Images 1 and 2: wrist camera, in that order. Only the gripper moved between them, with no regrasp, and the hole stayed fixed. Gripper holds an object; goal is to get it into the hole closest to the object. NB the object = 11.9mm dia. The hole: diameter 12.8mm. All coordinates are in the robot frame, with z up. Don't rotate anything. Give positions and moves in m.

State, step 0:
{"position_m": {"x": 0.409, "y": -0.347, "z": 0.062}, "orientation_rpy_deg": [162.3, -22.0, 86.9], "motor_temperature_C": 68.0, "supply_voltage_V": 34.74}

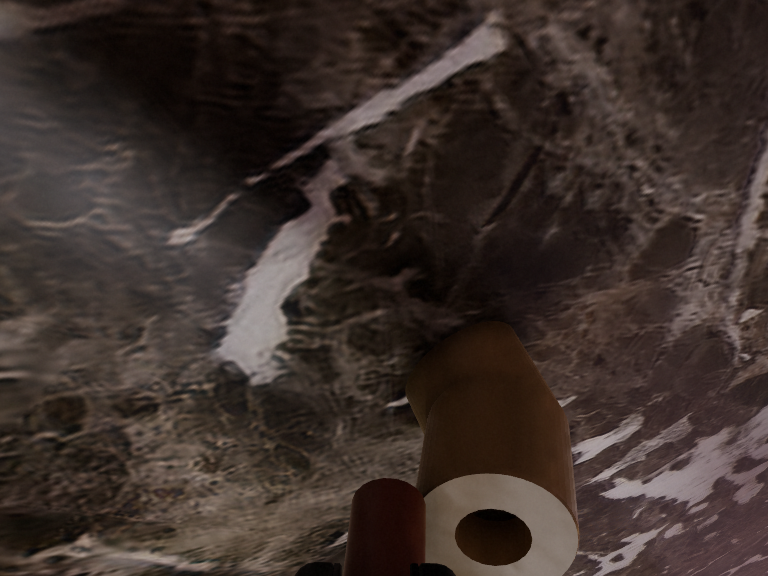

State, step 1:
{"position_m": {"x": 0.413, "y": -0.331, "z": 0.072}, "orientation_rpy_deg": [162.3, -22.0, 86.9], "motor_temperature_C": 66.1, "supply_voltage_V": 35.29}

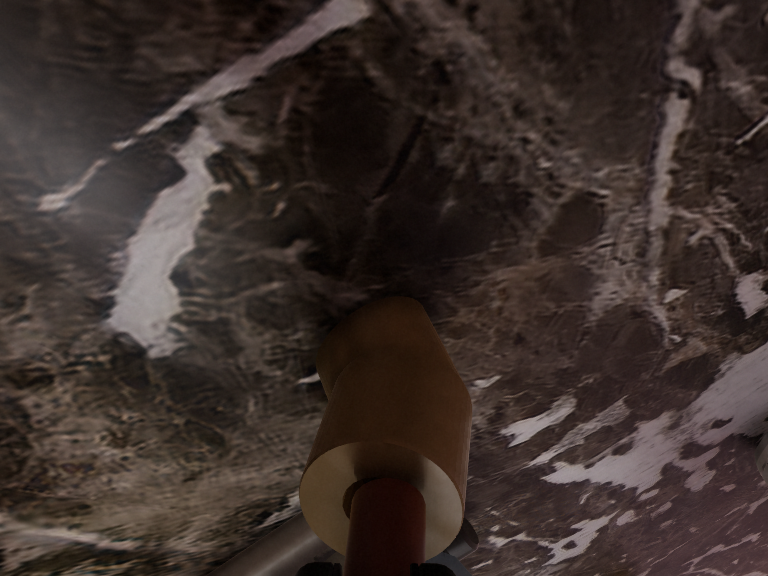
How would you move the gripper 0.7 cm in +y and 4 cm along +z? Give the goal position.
{"x": 0.413, "y": -0.324, "z": 0.112}
